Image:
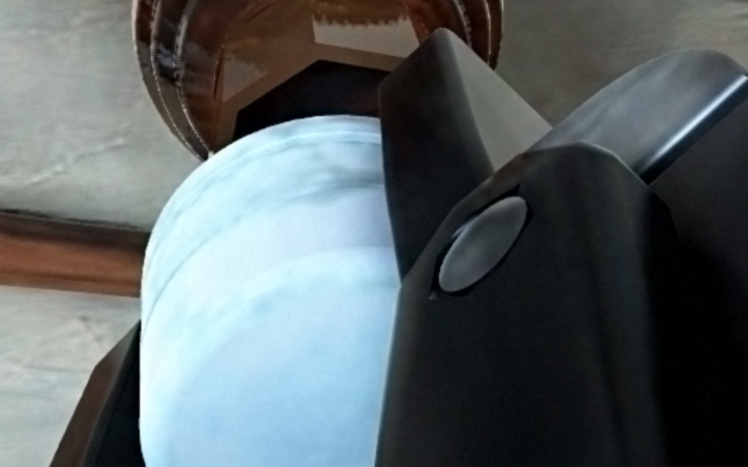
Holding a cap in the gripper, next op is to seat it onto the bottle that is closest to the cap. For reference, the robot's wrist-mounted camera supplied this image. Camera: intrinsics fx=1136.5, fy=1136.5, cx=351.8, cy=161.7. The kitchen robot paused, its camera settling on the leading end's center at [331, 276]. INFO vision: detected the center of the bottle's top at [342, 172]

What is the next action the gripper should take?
Swing the cap's back end 2° to the left, pivoting on its leading end. Shift the cap 2.2 mm to the right and 3.5 mm nearer to the camera. Then slide it straight on.
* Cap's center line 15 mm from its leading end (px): [353, 396]
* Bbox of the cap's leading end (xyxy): [143, 109, 510, 420]
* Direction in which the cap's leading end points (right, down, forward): [-0.12, -0.46, 0.88]
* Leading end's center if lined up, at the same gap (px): [353, 235]
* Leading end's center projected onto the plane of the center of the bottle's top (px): [323, 210]
